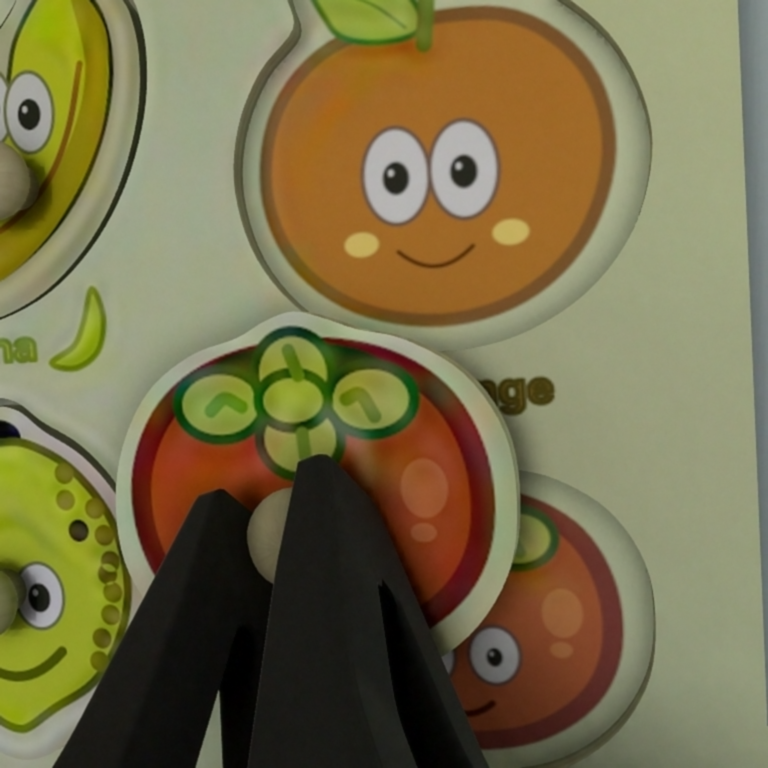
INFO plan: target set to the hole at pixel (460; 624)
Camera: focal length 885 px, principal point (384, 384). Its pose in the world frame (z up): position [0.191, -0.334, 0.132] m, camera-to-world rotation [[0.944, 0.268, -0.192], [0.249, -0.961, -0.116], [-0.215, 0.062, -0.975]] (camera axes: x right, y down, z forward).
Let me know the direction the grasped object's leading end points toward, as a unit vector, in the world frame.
[0.03, 0.02, -1.00]

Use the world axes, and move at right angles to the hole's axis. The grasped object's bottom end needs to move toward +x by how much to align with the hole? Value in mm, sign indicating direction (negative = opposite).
+22

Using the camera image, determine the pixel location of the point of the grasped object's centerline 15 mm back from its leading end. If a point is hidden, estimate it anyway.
(269, 523)

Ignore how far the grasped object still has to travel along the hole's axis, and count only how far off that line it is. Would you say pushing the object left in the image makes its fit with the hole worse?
Yes

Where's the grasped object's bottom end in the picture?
(313, 497)

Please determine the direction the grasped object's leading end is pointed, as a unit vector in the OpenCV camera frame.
[0.25, -0.07, 0.97]

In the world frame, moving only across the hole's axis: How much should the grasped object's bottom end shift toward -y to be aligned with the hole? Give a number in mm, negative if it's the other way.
+16

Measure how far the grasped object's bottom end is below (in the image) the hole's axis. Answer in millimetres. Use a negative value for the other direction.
-21

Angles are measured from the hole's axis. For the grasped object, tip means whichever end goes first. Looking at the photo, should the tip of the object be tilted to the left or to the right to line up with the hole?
To the left.

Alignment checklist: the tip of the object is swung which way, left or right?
right

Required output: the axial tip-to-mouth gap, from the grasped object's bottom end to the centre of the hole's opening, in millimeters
16 mm

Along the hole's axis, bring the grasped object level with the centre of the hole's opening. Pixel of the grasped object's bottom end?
(345, 477)

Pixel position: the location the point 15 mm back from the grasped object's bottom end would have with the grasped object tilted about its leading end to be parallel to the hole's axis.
(274, 522)
